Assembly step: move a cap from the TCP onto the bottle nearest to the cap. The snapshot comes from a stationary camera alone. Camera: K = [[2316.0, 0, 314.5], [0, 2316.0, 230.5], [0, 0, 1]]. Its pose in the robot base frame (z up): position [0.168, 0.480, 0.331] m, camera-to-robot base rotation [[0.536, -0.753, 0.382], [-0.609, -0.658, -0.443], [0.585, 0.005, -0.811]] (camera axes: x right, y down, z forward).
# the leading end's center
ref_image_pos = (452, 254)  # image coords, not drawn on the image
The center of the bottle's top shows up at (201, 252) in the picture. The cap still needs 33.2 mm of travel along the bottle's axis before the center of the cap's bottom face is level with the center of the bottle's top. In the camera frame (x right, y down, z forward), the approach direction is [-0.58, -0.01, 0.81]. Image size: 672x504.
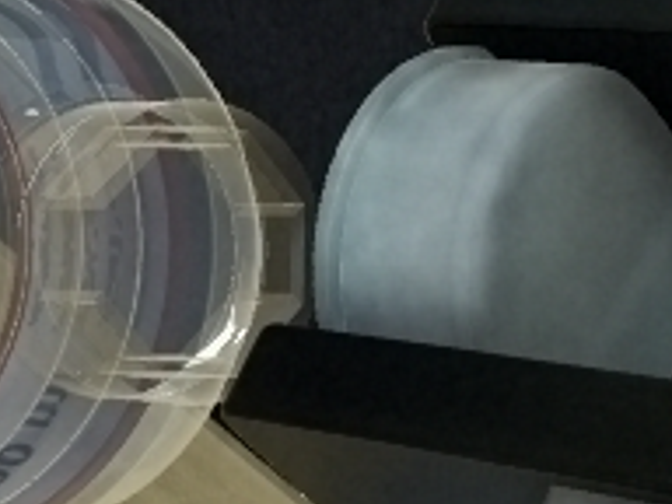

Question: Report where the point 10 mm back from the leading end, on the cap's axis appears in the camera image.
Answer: (567, 264)
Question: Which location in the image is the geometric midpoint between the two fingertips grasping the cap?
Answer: (412, 248)
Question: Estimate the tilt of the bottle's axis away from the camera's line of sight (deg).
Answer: 33.0
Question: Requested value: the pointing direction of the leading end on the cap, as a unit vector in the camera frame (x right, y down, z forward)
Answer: [-0.73, -0.06, 0.68]
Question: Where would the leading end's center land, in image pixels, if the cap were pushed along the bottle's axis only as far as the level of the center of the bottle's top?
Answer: (196, 248)
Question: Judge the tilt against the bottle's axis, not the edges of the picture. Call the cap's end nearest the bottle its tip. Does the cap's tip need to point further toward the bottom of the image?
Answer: Yes
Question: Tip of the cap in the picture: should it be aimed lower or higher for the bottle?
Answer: lower
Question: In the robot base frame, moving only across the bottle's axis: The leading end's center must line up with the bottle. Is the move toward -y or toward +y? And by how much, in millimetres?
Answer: 0.6 mm -y
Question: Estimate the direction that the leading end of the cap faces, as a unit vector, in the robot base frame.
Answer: [-0.09, 0.18, -0.98]
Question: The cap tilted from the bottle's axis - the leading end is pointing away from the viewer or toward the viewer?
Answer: Toward
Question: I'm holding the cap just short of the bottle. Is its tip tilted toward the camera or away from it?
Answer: Toward the camera.
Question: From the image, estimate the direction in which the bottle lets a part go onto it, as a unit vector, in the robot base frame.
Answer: [0.00, 0.00, -1.00]
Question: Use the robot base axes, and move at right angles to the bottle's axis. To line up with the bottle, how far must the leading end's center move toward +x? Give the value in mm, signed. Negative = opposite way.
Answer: 0.1
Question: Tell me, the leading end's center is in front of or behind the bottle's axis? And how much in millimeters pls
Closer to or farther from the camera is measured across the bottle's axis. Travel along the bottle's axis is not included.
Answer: 0.5 mm in front
